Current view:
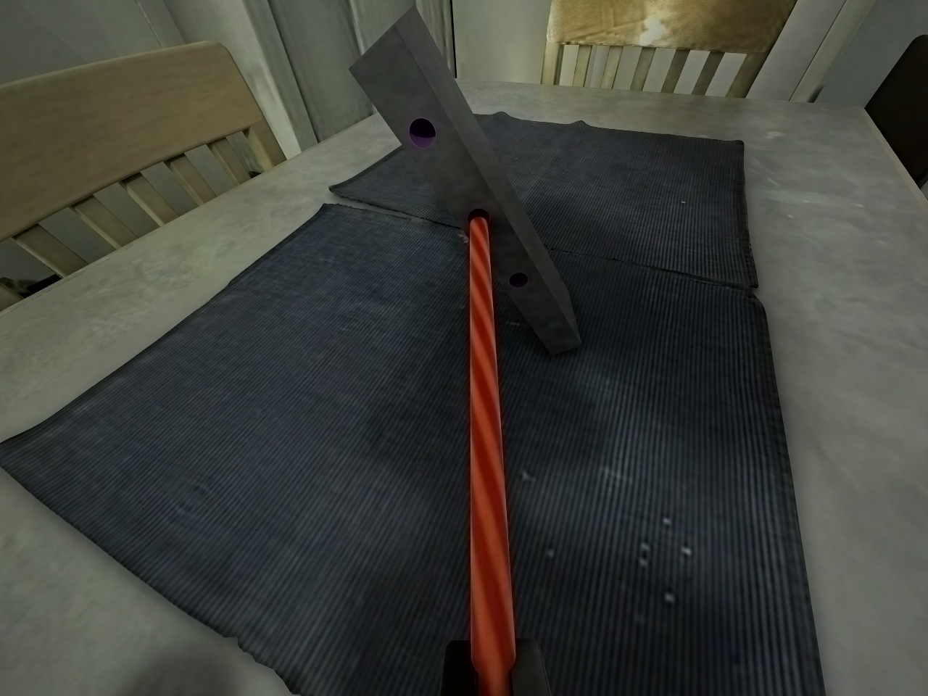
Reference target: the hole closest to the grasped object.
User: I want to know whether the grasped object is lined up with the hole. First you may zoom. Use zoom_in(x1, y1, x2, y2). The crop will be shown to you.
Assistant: zoom_in(430, 170, 530, 270)
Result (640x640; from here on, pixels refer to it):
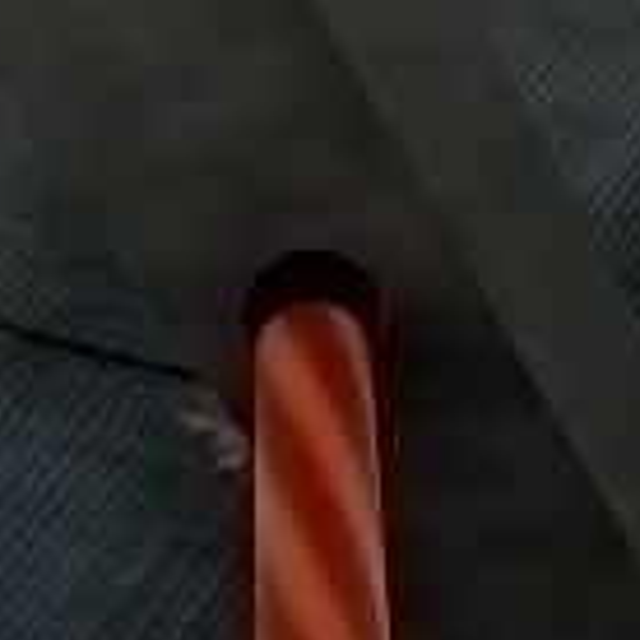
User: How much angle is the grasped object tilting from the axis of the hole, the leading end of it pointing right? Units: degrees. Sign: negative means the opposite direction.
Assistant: -1.2
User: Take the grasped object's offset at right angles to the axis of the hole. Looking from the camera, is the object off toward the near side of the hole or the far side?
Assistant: Far side
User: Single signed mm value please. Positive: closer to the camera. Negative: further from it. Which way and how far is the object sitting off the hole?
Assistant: -2.2
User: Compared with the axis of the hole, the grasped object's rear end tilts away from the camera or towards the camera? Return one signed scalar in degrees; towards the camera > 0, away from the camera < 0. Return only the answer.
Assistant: 0.1
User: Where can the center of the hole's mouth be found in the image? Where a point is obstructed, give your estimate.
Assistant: [311, 316]
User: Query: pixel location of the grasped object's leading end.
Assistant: [312, 351]
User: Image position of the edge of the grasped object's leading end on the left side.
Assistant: [256, 352]
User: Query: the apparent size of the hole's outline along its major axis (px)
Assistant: 140 px
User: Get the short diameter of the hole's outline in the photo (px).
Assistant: 129 px
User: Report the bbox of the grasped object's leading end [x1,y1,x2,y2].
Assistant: [256, 298, 369, 402]
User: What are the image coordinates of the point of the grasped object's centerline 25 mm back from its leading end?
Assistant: [319, 545]
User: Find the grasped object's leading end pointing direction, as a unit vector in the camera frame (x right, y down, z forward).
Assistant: [0.01, -0.76, 0.64]
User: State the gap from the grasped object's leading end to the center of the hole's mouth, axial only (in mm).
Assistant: 1.2 mm
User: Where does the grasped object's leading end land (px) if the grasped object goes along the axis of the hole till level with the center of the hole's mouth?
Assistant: [312, 343]
